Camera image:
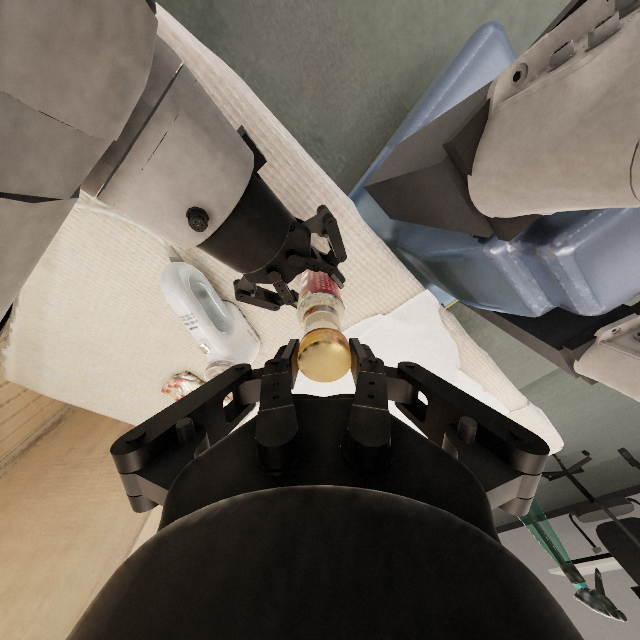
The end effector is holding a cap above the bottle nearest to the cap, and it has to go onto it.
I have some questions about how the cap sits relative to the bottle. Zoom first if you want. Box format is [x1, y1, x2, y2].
[280, 280, 380, 380]
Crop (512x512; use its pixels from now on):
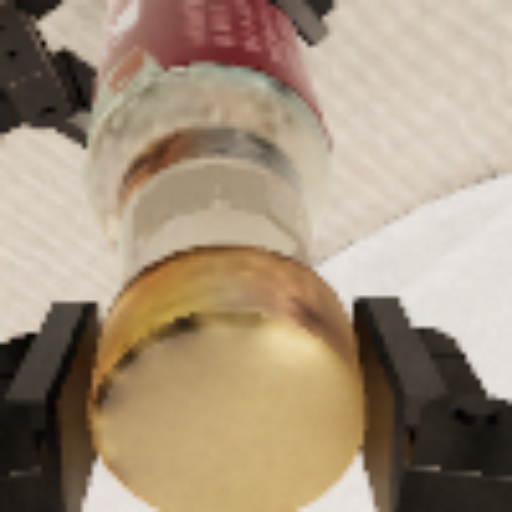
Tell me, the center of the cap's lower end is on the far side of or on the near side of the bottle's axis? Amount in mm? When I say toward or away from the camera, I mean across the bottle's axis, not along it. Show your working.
Leading end at x=227, y=350, bottle at x=217, y=283
Gap along the axis ≈ 23.4 mm
Pushed straight on, it lands at x=219, y=267
Its miss has a component of 14.9 px to the near side
Scale that way ≈ 4.56 px/mm
Offset = 14.9 / 4.56 = 3.3 mm
Answer: 3.3 mm to the near side
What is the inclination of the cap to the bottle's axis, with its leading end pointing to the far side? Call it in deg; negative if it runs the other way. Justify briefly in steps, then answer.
If it were straight, the cap would be seen about 39° from end-on
It's seen about 37° from end-on
Its tail end leans 39 - 37 = 2° to the near side, so its leading end points to the far side
Answer: 2
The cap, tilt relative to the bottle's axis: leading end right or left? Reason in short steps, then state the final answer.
Leading end at x=227, y=350
10 mm back along its center line: x=227, y=391
If it were straight, that would be at x=231, y=393
The difference has a component of 4.1 px left
At about 6.64 px/mm, that's 4.1 / 6.64 = 0.6 mm
Its tail end leans asin(0.6 / 10) = 3° that way, so its leading end points right
Answer: Right
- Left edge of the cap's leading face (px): x=100, y=357
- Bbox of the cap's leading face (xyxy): [99, 241, 354, 447]
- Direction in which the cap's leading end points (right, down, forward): [0.02, -0.49, 0.87]
